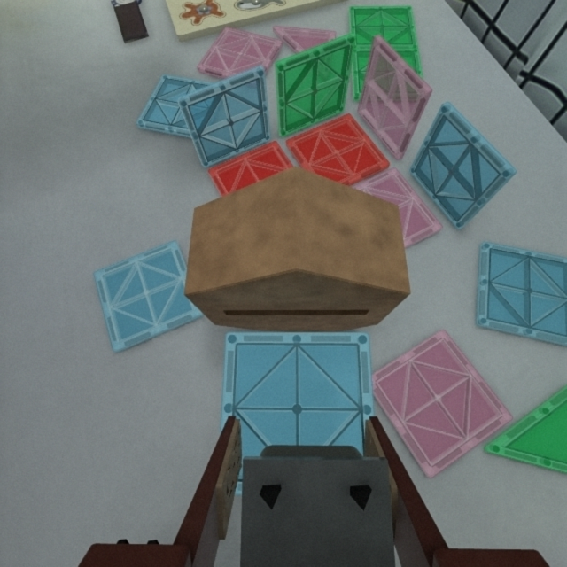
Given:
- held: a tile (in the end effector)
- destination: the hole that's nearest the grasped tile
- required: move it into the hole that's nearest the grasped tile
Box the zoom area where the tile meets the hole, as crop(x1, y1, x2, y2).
crop(140, 280, 410, 550)
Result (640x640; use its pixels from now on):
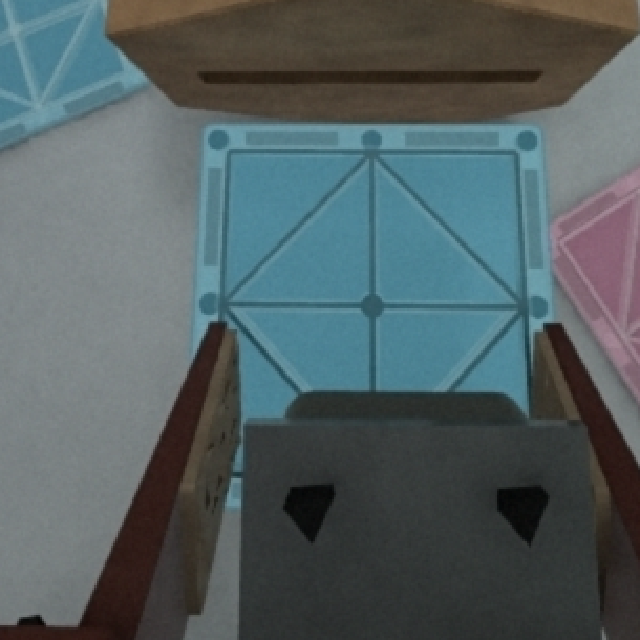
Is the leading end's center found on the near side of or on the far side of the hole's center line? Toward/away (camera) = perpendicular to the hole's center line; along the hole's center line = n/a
near side
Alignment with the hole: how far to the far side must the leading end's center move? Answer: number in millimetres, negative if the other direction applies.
5
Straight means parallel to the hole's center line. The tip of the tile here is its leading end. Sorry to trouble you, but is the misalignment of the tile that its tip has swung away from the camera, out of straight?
No
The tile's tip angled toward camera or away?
toward
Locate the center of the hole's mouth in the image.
(369, 77)
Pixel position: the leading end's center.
(371, 124)
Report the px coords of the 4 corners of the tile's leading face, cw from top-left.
(204, 122), (540, 123), (534, 126), (210, 126)
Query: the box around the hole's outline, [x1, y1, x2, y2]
[195, 70, 545, 84]
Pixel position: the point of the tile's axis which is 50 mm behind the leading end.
(372, 370)
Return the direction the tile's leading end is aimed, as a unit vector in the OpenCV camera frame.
[0.01, -0.96, 0.27]
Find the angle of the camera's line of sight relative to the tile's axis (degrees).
83°
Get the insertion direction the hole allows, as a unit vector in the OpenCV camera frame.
[0.00, -0.94, 0.35]
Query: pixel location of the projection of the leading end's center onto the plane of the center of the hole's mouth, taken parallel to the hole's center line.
(370, 71)
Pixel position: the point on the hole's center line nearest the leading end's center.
(369, 129)
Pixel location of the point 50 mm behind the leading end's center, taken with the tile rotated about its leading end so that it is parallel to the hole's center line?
(374, 373)
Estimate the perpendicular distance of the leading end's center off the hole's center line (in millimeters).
5 mm
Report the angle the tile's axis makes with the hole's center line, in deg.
5°
